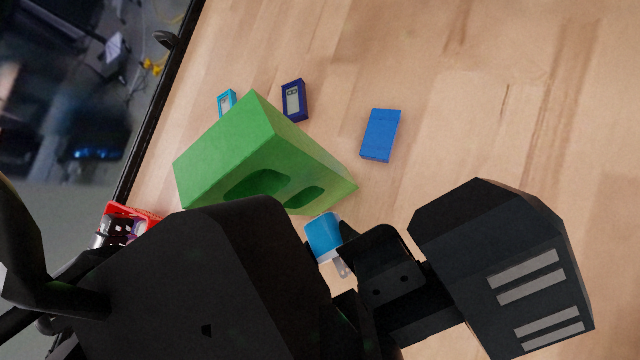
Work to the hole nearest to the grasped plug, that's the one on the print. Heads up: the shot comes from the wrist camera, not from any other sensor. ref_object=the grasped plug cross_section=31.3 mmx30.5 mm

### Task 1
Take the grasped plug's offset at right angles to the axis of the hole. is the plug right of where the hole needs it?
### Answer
yes
